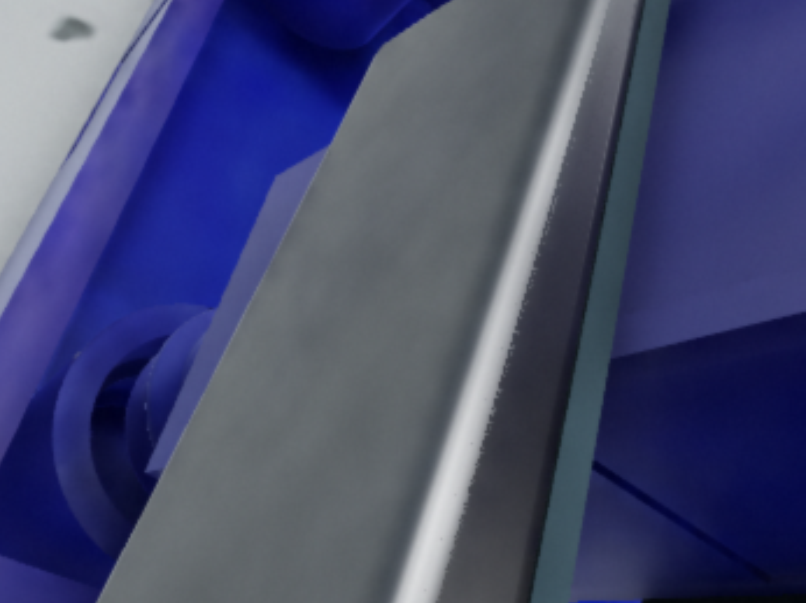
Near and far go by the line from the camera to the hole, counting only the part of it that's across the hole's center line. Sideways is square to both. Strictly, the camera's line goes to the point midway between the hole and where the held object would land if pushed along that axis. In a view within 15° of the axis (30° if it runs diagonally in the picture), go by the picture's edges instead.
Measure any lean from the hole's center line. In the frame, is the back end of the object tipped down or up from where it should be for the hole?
down
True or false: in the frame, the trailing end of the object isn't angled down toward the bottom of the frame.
False
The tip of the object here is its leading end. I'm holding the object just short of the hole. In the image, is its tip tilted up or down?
Up
